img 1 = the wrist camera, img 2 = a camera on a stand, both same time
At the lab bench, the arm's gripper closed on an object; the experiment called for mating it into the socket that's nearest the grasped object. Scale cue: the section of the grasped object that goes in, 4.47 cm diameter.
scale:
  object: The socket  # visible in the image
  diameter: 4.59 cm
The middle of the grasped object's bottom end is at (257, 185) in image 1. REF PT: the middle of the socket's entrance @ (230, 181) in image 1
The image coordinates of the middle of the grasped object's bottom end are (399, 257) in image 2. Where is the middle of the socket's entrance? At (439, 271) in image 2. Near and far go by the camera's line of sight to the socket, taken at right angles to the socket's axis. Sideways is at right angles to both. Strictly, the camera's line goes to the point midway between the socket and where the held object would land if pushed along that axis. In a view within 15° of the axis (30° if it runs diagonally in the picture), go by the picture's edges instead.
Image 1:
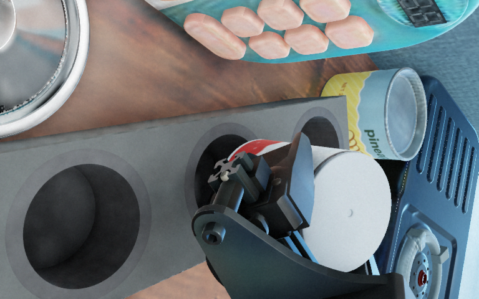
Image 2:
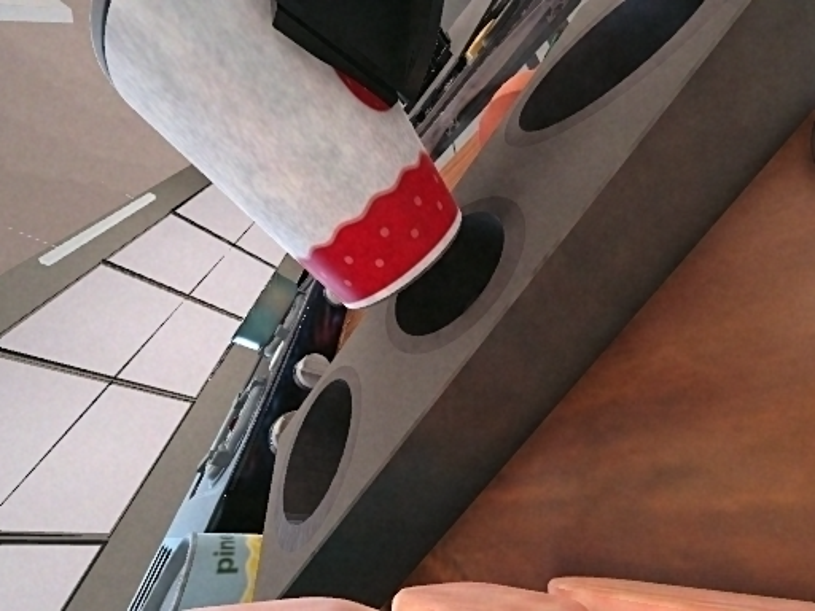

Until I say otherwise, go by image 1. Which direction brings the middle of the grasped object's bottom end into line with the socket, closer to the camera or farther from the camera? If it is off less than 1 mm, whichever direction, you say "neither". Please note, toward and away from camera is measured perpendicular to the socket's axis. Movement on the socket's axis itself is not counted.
Closer
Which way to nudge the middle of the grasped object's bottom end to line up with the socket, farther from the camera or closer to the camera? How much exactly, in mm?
Closer, 4.5 mm
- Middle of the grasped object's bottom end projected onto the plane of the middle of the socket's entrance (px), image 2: (430, 280)
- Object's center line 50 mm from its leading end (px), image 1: (330, 207)
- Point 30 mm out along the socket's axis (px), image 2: (363, 211)
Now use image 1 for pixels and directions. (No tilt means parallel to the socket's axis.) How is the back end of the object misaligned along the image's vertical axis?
Tilted down
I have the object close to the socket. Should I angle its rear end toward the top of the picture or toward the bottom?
Top
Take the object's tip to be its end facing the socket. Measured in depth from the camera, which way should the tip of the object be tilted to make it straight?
Toward the camera
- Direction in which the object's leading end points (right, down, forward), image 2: [0.59, 0.67, 0.46]
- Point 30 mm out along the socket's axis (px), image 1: (278, 186)
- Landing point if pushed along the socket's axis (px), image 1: (236, 183)
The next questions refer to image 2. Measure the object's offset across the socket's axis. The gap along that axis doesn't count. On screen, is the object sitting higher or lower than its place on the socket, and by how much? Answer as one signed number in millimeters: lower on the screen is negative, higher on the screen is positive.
-4.2 mm
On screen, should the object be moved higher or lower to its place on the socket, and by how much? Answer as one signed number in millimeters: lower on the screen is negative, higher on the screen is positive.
+4.2 mm
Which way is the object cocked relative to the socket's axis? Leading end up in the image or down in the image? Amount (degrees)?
Down, 14°
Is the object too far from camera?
Yes
